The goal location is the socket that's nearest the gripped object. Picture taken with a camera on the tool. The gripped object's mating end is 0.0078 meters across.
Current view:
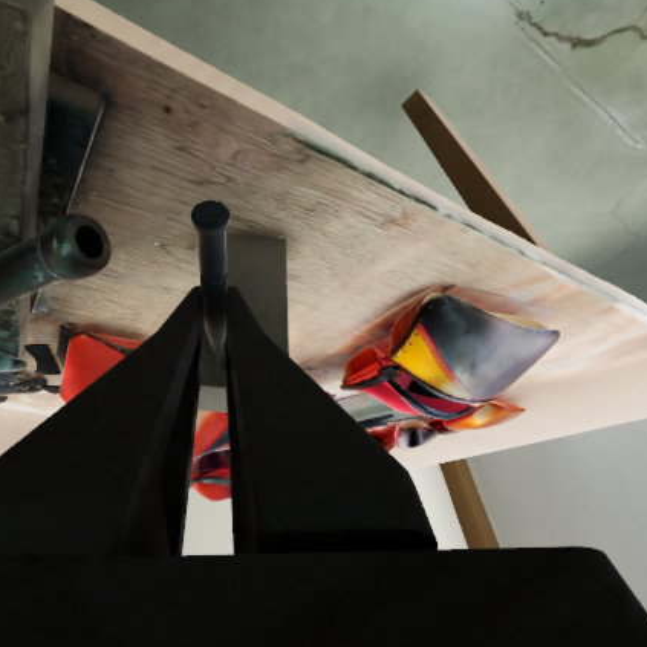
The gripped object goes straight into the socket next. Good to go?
Not yet. Shift the gripped object 4.3 mm to the right. Then push it straight in.

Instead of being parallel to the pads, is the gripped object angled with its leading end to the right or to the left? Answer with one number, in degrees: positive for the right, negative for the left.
1

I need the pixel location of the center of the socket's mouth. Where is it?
(227, 359)

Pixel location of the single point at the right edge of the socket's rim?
(239, 359)

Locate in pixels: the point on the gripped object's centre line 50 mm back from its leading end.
(214, 278)

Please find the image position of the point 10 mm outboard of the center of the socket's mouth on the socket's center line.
(228, 349)

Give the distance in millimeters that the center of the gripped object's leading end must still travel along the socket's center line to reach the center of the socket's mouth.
9.6 mm

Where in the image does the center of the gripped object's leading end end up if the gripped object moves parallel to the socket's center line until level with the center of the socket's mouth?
(217, 360)

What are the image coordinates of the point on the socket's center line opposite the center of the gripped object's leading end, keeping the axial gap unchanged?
(228, 349)
